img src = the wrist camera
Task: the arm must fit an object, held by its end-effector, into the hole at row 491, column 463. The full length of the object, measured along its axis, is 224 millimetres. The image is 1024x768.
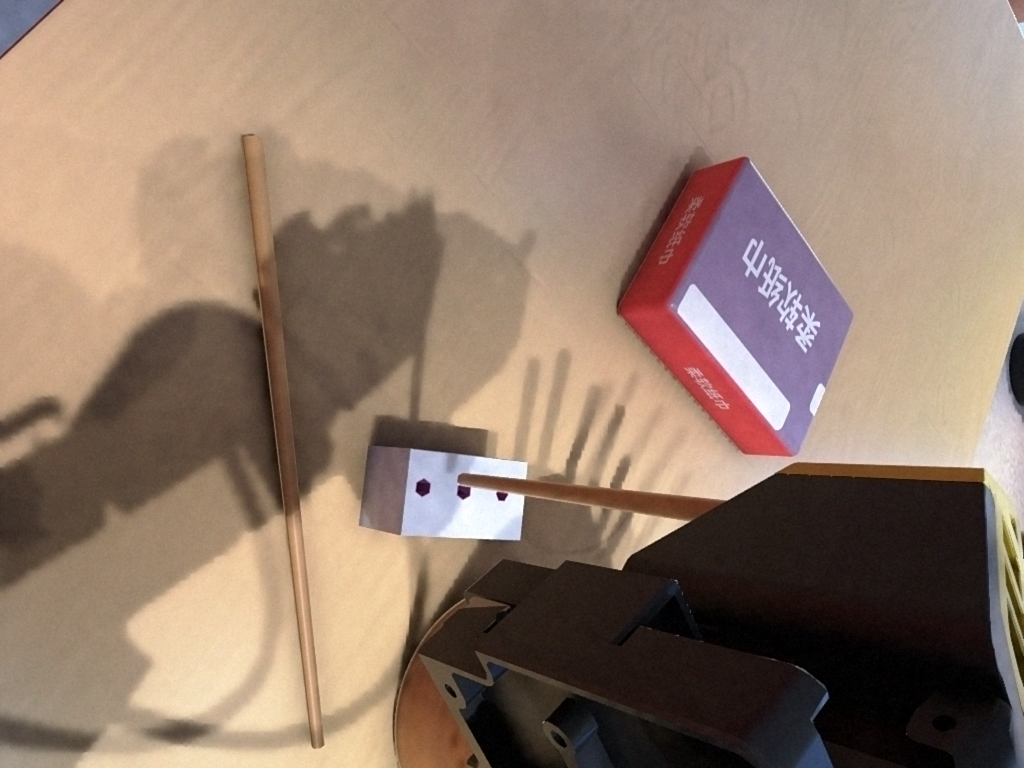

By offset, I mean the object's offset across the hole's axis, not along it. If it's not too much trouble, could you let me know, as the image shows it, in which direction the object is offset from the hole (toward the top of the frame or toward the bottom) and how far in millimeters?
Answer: Toward the top of the frame, 4 mm
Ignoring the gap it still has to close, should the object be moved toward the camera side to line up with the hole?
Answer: No
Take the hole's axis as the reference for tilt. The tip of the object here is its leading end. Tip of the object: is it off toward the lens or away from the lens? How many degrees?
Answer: Away from the lens, 3°
